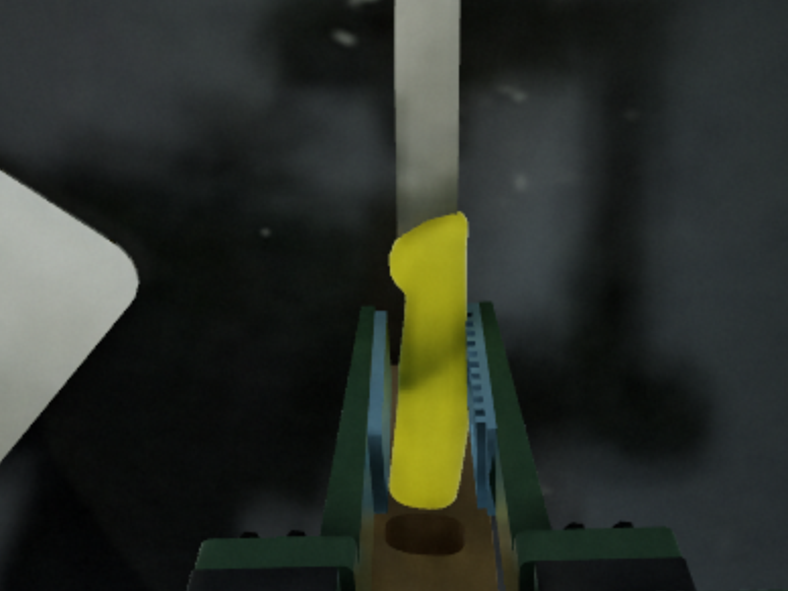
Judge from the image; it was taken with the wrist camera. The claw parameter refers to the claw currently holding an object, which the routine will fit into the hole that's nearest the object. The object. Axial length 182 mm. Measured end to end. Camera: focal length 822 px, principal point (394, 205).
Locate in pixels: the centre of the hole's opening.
(424, 533)
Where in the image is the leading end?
(425, 502)
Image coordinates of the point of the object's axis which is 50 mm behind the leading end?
(431, 363)
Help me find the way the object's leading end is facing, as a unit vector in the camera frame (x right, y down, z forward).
[-0.01, 0.88, 0.47]
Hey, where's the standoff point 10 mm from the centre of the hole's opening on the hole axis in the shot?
(426, 509)
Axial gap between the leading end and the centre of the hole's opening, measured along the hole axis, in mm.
11 mm
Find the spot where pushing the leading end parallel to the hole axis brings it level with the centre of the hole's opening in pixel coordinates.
(424, 529)
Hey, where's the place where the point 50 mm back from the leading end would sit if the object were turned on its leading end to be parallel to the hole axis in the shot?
(431, 364)
